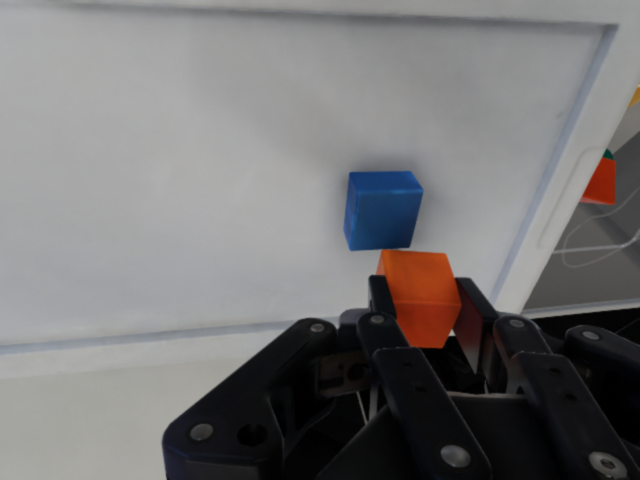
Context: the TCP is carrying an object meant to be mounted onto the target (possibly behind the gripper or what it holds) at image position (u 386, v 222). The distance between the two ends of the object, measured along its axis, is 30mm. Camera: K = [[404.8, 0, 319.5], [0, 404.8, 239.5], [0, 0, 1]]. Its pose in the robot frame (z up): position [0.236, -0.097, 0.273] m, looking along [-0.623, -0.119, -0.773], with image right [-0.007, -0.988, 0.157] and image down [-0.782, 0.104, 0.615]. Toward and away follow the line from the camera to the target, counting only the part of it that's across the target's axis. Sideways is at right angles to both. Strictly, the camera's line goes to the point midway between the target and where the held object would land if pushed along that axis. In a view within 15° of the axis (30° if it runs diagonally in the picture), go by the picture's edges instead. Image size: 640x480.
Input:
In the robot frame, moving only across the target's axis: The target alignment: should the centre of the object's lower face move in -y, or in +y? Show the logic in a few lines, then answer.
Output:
Move right ≈ 1.6 mm, along [0.43, -0.90, 0.00]
Move away from the camera ≈ -24.0 mm, along [-0.90, -0.43, 0.00]
y: 1.6 × -0.9 + -24.0 × -0.43 = 8.9 mm
So: +y

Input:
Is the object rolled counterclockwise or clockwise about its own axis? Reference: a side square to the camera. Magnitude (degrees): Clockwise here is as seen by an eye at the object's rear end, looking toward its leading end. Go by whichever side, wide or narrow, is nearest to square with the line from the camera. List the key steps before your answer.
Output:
Across its leading end, its midline runs from x=375, y=271 to x=437, y=275
Square to the camera, that would run from x=375, y=279 to x=438, y=267
So it's rolled about 21° clockwise
So: Clockwise, 21°

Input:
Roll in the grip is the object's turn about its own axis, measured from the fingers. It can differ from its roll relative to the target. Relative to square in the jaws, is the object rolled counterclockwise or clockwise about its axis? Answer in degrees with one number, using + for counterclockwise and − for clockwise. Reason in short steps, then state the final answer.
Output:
Across its leading end, its midline runs from x=375, y=271 to x=437, y=275
Square in the fingers, that would run from x=375, y=274 to x=438, y=273
So it's rolled about 5° clockwise
So: -5

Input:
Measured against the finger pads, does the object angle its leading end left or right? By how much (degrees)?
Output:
Left, 3°

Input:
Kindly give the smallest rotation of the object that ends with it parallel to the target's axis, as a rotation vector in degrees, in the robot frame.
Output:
[9, 2, 0]

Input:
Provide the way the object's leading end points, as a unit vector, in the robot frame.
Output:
[0.04, -0.16, -0.99]

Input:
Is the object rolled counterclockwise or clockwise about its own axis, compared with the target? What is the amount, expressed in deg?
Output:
Clockwise, 1°

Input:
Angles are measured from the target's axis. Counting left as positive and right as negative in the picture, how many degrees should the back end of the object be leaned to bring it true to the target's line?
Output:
-10°

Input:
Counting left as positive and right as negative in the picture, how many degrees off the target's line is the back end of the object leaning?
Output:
10°

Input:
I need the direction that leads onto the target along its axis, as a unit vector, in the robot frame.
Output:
[0.00, 0.00, -1.00]

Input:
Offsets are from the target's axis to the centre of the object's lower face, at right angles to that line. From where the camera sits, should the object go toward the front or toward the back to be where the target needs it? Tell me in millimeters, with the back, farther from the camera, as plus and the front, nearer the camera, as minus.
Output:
-24.0 mm

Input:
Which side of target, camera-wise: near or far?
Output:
Far.

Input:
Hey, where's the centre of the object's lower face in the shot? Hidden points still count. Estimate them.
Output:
x=406, y=273

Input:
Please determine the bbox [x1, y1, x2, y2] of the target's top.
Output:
[349, 189, 426, 252]

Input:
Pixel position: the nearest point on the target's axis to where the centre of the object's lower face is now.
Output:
x=393, y=237

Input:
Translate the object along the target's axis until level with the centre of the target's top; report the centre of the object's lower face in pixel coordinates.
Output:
x=399, y=258
